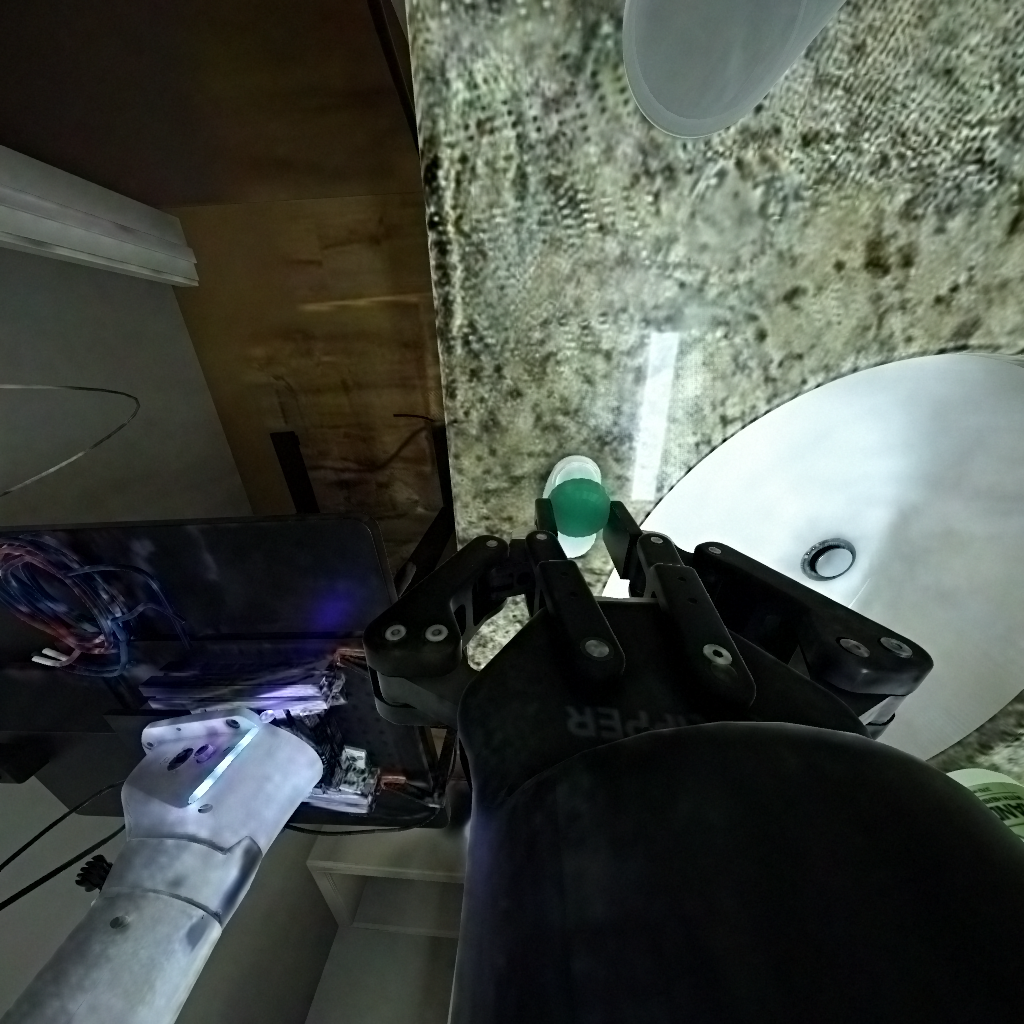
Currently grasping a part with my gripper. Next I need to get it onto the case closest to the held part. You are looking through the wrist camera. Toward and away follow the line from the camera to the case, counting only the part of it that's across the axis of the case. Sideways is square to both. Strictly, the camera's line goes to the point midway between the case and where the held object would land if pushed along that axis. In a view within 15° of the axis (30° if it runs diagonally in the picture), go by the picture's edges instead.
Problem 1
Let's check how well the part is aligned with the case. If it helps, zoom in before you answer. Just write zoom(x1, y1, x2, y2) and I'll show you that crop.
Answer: zoom(510, 430, 620, 540)
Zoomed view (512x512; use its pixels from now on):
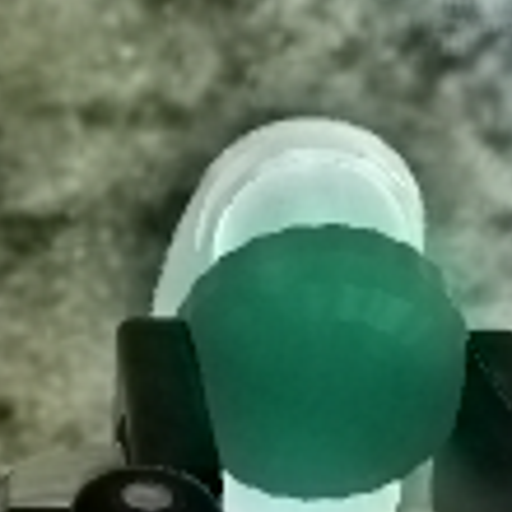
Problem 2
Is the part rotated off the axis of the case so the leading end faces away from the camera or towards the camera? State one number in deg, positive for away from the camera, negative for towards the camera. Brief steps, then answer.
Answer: Leading end at (316, 347)
10 mm back along its center line: (323, 403)
If it were straight, that would be at (327, 384)
The difference has a component of 19.0 px away from the camera
At about 8.82 px/mm, that's 19.0 / 8.82 = 2.2 mm
Its rear end leans asin(2.2 / 10) = 13° that way, so its leading end points towards the camera
So: -13
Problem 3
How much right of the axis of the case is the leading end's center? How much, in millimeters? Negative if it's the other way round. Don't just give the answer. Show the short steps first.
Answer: Leading end at (316, 347), case at (311, 255)
Gap along the axis ≈ 24.0 mm
Pushed straight on, it lands at (293, 273)
Its miss has a component of 22.0 px left
Scale that way ≈ 8.35 px/mm
Offset = 22.0 / 8.35 = 2.6 mm
So: -2.6
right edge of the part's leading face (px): (465, 310)
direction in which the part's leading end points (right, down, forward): [0.08, -0.60, 0.79]
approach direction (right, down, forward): [0.07, -0.40, 0.92]
